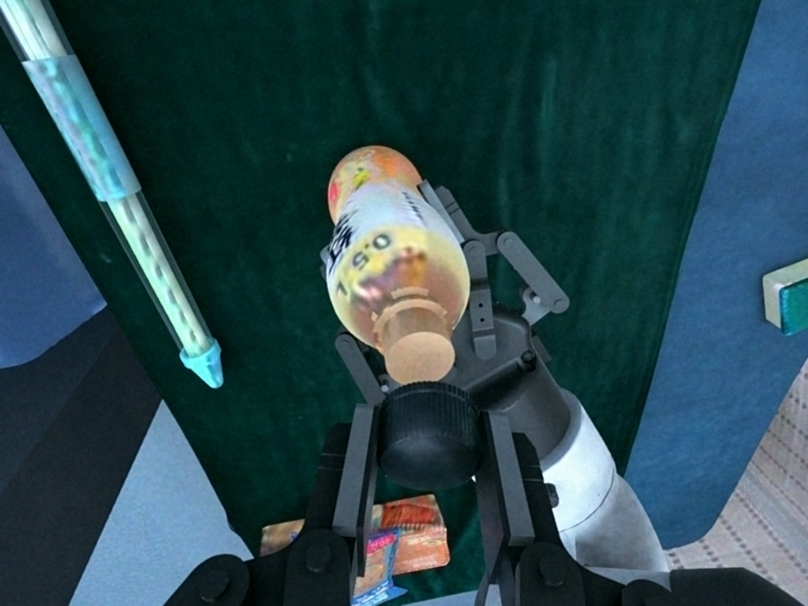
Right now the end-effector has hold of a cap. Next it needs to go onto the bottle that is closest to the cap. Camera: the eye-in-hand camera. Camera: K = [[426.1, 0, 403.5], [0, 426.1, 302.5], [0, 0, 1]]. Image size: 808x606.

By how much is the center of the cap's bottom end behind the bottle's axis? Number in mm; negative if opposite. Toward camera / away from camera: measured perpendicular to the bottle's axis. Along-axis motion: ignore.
0.3
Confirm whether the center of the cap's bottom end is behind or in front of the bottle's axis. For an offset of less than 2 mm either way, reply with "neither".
neither
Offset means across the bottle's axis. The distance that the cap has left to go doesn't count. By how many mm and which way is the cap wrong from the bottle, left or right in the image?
2.0 mm left
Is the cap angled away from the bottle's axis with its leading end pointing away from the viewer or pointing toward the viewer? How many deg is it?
2° toward
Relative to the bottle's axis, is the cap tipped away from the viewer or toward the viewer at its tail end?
Away
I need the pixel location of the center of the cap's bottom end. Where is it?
[428, 414]
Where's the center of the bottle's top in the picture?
[420, 360]
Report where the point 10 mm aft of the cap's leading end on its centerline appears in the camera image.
[428, 442]
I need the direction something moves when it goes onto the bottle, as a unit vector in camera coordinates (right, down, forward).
[-0.14, -0.54, 0.83]
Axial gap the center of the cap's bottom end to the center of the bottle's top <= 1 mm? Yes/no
No
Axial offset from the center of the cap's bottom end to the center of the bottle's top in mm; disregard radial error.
24.3 mm
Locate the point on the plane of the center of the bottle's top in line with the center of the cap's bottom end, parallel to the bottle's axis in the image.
[415, 362]
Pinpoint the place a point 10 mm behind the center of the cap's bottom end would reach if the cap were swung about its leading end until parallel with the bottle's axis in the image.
[435, 441]
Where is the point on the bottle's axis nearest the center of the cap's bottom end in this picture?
[434, 412]
